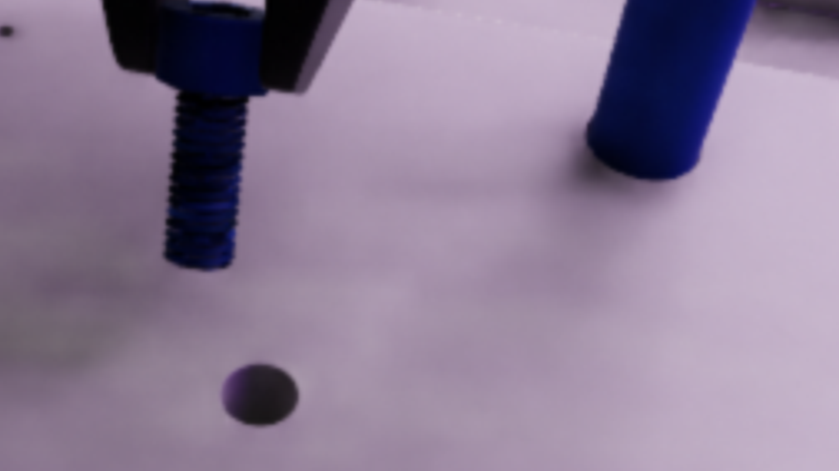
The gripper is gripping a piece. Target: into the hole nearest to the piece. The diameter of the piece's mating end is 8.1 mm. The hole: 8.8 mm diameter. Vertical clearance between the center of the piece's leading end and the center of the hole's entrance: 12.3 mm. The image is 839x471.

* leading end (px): (198, 259)
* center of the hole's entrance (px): (259, 394)
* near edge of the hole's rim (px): (260, 425)
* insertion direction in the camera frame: [-0.08, 0.65, 0.76]
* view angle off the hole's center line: 38°
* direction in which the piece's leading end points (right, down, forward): [-0.13, 0.92, 0.37]
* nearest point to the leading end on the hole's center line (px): (261, 325)
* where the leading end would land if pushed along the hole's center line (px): (200, 329)
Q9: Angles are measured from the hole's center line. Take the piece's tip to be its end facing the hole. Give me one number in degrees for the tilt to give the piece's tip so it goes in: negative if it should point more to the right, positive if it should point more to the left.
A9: -5°
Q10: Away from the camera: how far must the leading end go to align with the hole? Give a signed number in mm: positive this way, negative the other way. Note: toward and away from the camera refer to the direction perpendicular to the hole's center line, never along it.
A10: -10.0
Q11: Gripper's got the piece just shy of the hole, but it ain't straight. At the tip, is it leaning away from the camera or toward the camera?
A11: Toward
